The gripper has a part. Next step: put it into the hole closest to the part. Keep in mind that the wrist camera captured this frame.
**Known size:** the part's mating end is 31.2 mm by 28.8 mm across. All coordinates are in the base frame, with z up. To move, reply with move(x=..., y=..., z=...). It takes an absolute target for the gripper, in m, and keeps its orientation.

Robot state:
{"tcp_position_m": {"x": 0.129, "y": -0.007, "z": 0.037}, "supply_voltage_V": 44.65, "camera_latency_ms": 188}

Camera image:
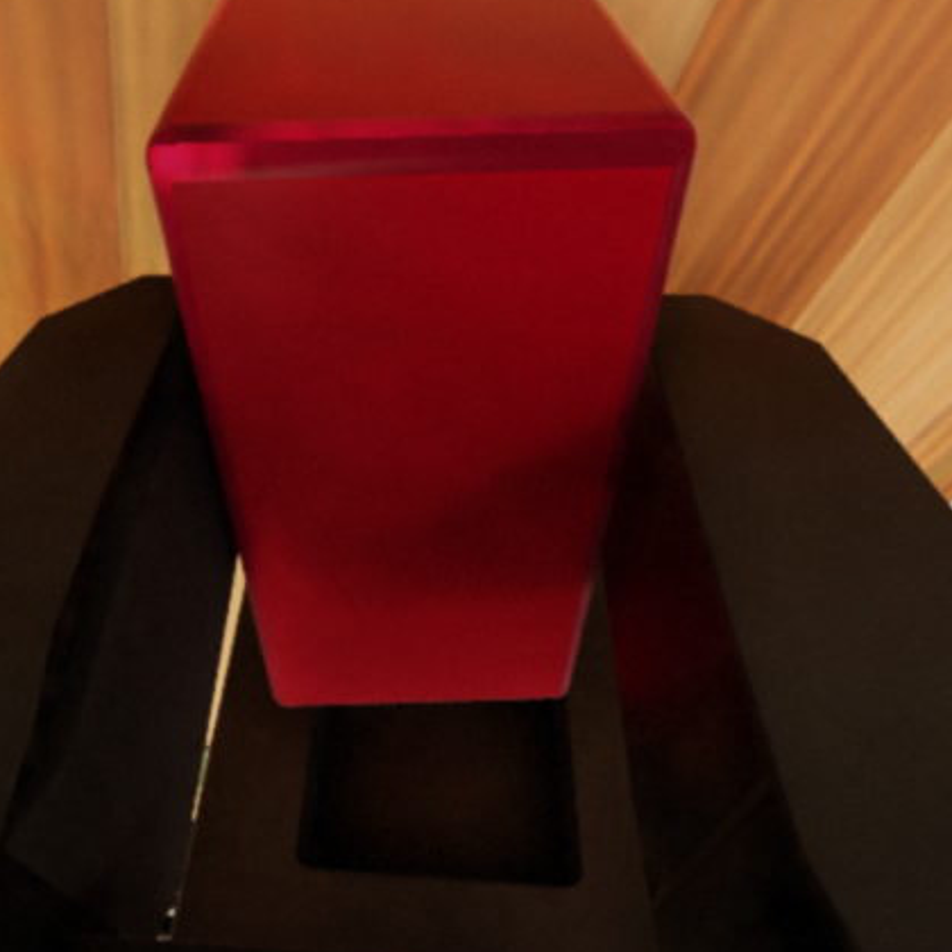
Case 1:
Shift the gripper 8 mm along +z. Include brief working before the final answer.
Now at {"x": 0.129, "y": -0.007, "z": 0.037}
Move by {"x": 0.000, "y": 0.000, "z": 0.008}
x: 0.129 + 0.000 = 0.129
y: -0.007 + 0.000 = -0.007
z: 0.037 + 0.008 = 0.045
Answer: move(x=0.129, y=-0.007, z=0.045)
